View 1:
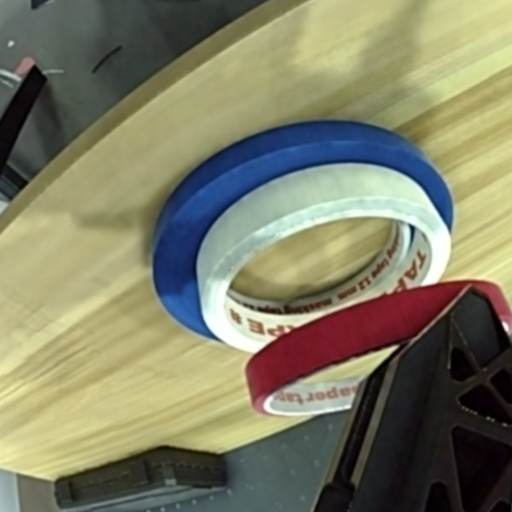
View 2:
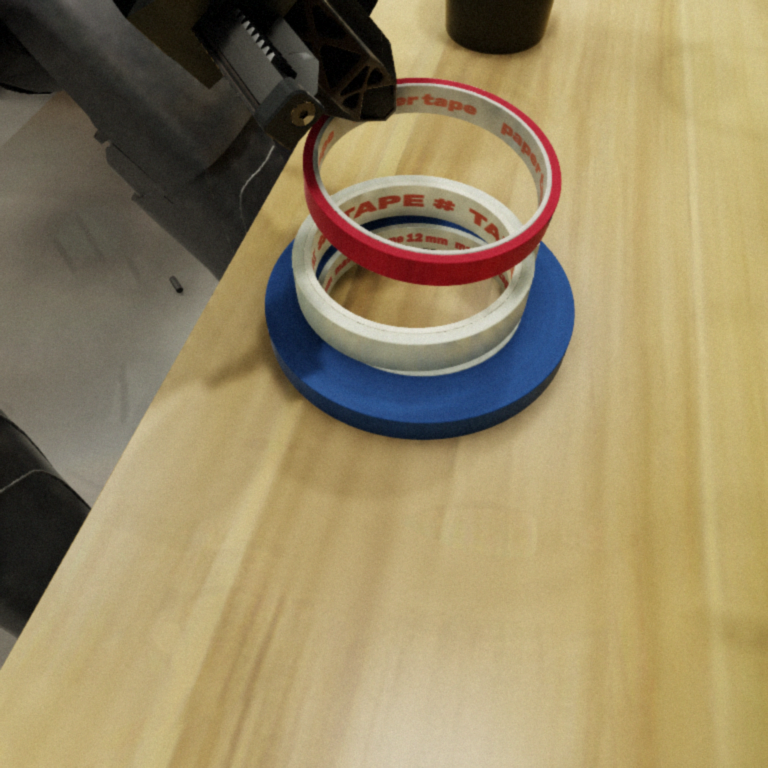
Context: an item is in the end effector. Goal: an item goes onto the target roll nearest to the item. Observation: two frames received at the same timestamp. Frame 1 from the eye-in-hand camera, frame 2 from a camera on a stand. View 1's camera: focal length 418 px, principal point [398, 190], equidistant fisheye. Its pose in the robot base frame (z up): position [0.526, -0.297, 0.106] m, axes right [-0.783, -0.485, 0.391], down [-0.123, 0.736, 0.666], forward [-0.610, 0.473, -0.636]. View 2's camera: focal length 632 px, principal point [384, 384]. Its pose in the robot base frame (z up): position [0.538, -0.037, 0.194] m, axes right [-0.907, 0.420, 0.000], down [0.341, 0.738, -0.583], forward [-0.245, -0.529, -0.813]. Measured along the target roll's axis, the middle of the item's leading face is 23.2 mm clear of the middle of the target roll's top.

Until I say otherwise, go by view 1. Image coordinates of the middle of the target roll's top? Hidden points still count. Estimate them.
[335, 294]
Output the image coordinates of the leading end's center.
[378, 345]
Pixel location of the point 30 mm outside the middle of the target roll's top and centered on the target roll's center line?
[366, 370]
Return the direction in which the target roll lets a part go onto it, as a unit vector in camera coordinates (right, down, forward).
[-0.39, -0.67, 0.64]
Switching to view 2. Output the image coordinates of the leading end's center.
[428, 187]
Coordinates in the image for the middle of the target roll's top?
[416, 249]
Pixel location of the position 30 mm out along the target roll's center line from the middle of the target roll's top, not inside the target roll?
[420, 180]
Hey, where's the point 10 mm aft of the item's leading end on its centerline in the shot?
[432, 164]
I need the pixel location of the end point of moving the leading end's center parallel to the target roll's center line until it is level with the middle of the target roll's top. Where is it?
[425, 238]
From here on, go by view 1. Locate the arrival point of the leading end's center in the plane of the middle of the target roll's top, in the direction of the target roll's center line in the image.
[353, 288]
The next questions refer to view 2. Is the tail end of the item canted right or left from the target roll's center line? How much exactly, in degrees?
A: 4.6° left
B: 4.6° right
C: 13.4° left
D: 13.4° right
B
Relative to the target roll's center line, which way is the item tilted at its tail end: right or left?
Right
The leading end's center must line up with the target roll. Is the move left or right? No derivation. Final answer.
Left
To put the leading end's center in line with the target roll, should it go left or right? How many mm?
3.0 mm left
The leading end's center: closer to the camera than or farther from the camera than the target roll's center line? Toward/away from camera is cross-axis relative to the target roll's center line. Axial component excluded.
Farther
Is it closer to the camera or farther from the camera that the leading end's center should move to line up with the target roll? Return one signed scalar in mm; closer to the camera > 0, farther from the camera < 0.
5.8
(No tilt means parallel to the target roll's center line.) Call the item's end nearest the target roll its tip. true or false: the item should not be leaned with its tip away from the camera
true
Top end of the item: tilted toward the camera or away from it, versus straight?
Toward
